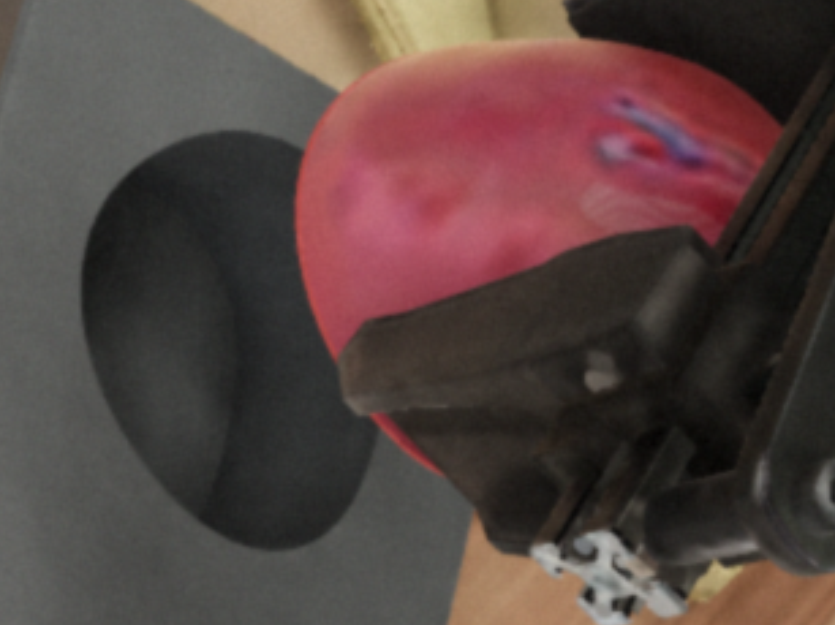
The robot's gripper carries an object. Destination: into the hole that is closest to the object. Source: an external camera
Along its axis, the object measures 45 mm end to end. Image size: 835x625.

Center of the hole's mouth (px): (248, 336)
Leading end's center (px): (457, 266)
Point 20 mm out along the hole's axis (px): (378, 308)
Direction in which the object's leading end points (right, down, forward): [-0.64, 0.16, 0.75]
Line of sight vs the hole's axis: 41°
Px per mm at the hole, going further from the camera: 7.3
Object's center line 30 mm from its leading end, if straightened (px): (680, 216)
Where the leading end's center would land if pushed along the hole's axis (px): (247, 312)
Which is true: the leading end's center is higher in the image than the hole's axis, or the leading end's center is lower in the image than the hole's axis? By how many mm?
Higher, 2.4 mm
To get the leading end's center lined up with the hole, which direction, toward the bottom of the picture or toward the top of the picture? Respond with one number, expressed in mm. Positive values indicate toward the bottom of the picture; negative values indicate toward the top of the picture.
2.4
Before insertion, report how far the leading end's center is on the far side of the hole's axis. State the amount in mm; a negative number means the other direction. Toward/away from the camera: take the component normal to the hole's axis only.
0.6
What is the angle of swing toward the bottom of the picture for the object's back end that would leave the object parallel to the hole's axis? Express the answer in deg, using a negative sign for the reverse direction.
-1
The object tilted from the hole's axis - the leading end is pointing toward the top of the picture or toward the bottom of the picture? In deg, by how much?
Up, 1°
